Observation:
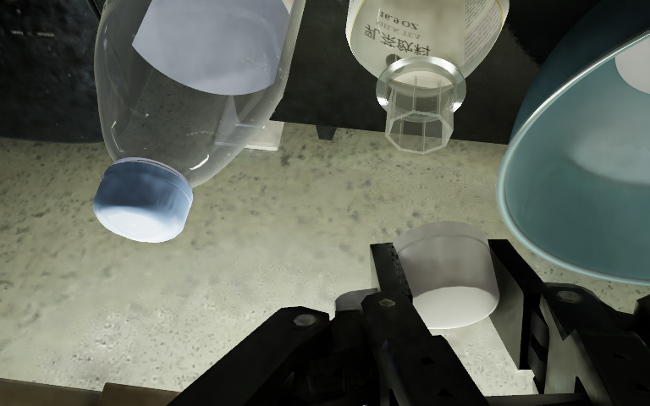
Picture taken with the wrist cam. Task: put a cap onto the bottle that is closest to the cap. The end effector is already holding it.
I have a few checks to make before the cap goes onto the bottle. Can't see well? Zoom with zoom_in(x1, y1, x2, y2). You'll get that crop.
zoom_in(300, 60, 610, 370)
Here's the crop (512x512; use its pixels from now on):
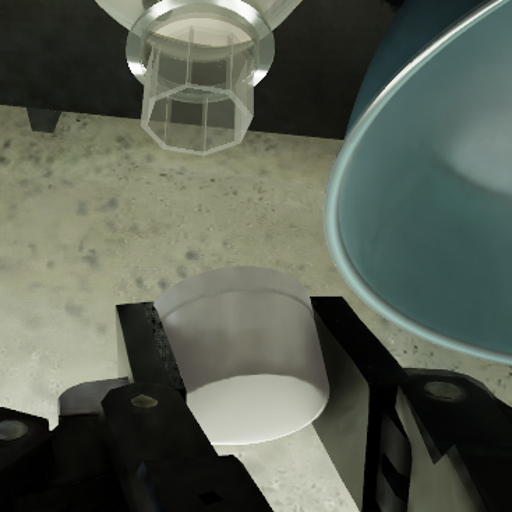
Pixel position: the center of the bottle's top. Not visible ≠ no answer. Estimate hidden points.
x=195, y=121
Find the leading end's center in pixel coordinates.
x=228, y=312
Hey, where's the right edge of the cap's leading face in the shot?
x=309, y=305
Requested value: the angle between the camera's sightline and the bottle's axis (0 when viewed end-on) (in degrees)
50.1°
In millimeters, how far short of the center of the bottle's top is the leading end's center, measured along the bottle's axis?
47.0 mm
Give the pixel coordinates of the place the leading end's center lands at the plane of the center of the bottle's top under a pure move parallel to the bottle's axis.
x=232, y=114
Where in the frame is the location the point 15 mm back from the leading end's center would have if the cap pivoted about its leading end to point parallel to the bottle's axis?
x=226, y=389
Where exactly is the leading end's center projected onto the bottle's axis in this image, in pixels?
x=185, y=316
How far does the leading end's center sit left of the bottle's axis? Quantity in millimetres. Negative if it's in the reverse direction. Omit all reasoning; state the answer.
-7.7
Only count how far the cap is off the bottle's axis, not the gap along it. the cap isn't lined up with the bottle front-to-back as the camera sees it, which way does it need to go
back, away from the camera
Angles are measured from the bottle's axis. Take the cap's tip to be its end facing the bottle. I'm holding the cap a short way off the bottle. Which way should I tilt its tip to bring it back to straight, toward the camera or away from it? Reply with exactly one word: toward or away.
toward
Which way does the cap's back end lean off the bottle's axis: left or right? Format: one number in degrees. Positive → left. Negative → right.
-9.4
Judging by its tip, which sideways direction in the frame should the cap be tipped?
Right
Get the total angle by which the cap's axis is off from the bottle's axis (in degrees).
10.7°
